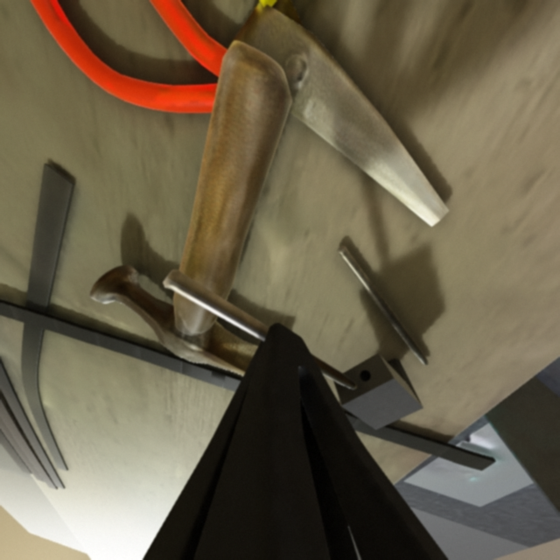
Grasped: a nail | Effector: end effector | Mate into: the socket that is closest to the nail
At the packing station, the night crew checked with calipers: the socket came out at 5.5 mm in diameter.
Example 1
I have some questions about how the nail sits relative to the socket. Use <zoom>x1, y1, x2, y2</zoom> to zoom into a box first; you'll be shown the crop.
<zoom>300, 340, 400, 440</zoom>
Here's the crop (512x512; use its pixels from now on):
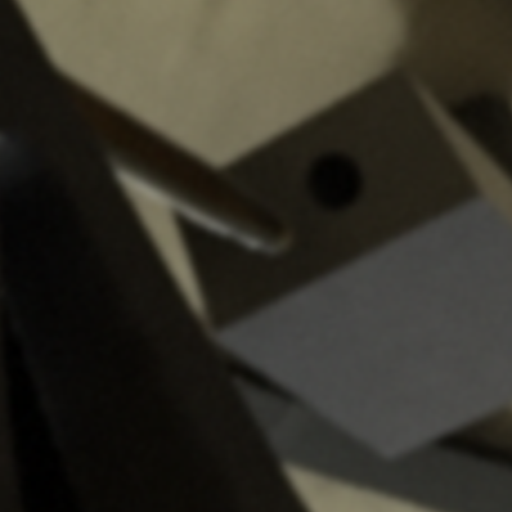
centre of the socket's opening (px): (334, 181)
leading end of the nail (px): (273, 232)
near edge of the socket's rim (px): (357, 199)
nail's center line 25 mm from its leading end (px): (129, 147)
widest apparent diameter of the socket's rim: 59 px
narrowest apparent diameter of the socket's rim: 56 px
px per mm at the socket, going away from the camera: 10.5
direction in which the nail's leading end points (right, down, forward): [0.66, 0.55, 0.50]
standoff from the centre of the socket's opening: 1.0 mm
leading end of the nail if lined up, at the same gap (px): (328, 176)
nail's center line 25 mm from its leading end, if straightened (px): (125, 112)
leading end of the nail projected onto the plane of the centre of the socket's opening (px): (279, 237)

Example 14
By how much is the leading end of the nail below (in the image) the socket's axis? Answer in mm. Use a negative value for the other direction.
7.4

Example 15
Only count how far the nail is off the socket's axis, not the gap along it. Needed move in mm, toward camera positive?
1.1 mm

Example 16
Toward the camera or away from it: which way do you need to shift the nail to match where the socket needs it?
Toward

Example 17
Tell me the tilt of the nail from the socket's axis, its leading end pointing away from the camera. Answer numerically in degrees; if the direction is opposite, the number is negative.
5

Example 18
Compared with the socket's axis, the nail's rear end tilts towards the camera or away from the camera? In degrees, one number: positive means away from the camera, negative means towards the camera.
-5

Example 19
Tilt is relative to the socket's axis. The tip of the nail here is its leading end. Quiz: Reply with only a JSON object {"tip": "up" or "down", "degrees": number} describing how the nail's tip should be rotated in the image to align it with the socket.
{"tip": "down", "degrees": 4}
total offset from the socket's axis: 7.5 mm
